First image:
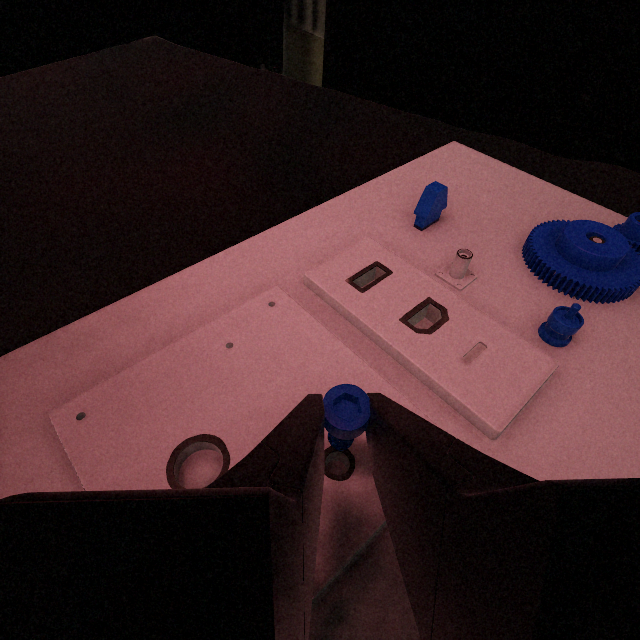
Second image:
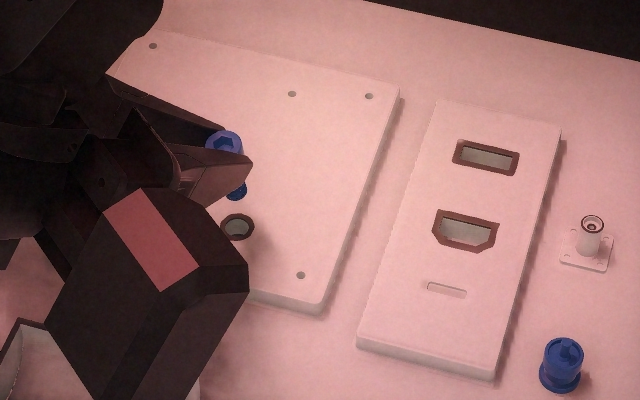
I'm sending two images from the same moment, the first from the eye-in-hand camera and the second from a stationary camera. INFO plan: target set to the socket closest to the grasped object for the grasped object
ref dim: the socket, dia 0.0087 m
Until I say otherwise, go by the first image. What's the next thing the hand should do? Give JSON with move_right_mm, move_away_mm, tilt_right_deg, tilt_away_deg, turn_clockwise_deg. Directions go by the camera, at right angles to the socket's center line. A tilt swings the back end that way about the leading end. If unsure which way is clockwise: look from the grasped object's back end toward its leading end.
{"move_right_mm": 0.5, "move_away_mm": -0.5, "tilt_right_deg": -1, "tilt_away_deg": 8, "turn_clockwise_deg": 0}
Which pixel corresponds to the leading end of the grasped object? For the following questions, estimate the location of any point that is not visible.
(340, 437)
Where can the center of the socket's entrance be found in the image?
(337, 462)
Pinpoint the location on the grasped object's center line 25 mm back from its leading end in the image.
(346, 410)
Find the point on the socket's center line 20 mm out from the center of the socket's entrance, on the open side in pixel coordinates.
(341, 439)
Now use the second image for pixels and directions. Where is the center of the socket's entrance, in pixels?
(236, 226)
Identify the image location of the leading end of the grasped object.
(236, 191)
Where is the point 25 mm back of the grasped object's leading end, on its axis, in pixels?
(224, 150)
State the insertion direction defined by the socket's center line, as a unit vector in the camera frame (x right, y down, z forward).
[-0.01, 0.62, 0.79]
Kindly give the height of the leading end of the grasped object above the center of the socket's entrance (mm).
19.9 mm
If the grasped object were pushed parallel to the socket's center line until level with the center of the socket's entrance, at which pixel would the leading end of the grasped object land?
(237, 225)
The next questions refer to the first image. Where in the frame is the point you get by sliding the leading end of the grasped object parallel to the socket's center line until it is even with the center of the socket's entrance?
(336, 460)
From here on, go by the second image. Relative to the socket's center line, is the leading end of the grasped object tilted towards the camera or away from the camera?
away
